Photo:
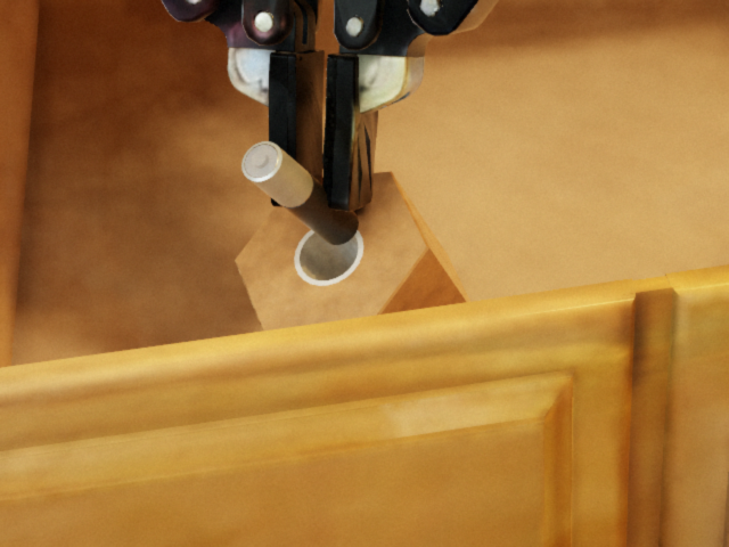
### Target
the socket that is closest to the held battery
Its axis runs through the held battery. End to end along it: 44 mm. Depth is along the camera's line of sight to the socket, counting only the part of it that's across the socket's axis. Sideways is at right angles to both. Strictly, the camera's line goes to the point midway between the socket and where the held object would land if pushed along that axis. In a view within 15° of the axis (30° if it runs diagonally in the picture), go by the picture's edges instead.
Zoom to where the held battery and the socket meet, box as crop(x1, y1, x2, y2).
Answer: crop(190, 130, 420, 360)
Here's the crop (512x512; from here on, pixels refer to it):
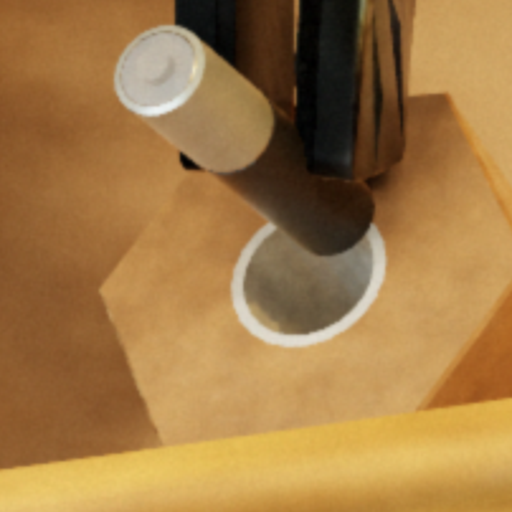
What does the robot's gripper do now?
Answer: Tilt the held battery's tail end 7° right and 6° farther from the camera, pivoting on its leading end. Move the held battery 6.3 mm left and 3.7 mm closer to the camera. Then push it straight in.
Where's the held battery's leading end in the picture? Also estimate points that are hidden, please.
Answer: (334, 216)
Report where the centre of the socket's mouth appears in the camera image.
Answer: (308, 273)
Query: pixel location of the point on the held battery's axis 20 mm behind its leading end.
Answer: (255, 149)
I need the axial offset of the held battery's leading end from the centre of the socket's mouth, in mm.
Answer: 0.7
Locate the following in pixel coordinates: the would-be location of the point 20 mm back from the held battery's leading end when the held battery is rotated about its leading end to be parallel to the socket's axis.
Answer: (264, 123)
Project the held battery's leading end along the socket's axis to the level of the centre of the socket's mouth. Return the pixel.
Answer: (336, 219)
